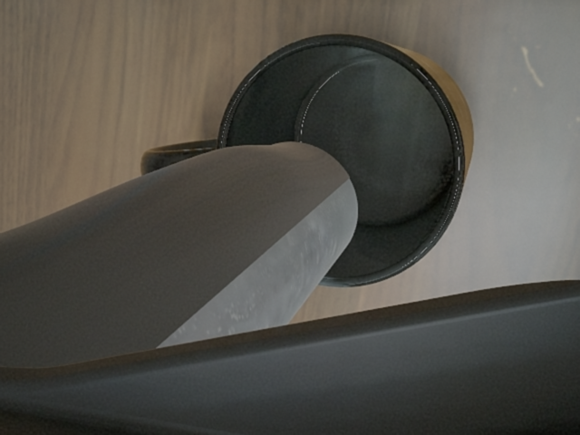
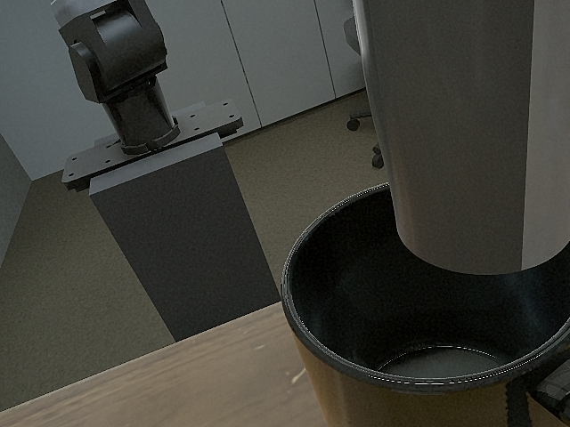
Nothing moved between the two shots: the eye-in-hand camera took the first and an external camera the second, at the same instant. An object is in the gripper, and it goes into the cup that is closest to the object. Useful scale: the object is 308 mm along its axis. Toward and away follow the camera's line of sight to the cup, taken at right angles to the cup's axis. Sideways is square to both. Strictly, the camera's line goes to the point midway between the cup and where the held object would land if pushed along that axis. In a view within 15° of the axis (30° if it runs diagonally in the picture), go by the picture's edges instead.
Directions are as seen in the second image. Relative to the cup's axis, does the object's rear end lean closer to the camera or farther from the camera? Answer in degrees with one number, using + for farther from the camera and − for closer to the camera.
1
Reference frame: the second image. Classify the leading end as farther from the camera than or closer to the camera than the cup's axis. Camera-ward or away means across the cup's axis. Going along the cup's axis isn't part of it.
Closer
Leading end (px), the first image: (294, 206)
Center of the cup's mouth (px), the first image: (332, 166)
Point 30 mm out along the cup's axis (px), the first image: (310, 178)
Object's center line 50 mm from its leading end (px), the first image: (242, 245)
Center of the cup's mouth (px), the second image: (423, 257)
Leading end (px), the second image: (480, 221)
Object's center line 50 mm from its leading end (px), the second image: (477, 44)
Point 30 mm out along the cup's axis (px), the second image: (412, 176)
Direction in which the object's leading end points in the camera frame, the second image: [0.23, 0.80, 0.56]
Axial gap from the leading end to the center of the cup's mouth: 13.2 mm
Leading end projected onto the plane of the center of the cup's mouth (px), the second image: (482, 255)
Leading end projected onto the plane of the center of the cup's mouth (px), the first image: (304, 200)
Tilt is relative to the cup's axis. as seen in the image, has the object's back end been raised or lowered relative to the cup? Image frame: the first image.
it's been lowered.
